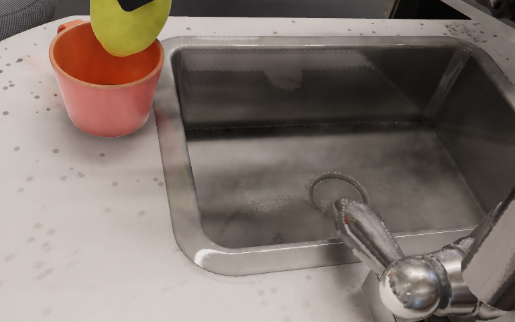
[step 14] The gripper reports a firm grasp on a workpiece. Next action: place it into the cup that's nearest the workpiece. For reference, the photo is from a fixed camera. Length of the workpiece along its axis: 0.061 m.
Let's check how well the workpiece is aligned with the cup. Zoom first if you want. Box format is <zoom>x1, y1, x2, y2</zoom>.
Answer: <zoom>0, 0, 240, 240</zoom>
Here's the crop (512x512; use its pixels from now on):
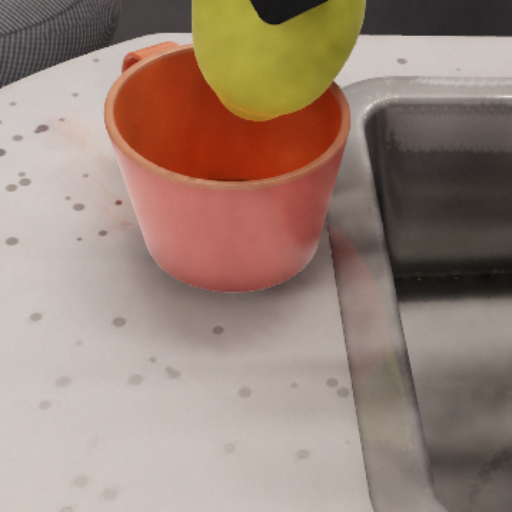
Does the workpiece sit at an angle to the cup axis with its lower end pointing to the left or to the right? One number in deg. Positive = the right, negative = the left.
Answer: -12
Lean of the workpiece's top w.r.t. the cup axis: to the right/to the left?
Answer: right
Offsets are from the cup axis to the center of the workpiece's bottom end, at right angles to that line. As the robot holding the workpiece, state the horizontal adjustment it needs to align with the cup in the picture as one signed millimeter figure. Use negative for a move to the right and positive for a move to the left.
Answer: +4.5 mm
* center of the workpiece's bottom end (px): (249, 107)
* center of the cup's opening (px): (229, 108)
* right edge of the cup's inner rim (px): (342, 111)
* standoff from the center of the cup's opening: 0.6 mm
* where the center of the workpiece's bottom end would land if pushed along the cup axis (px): (249, 110)
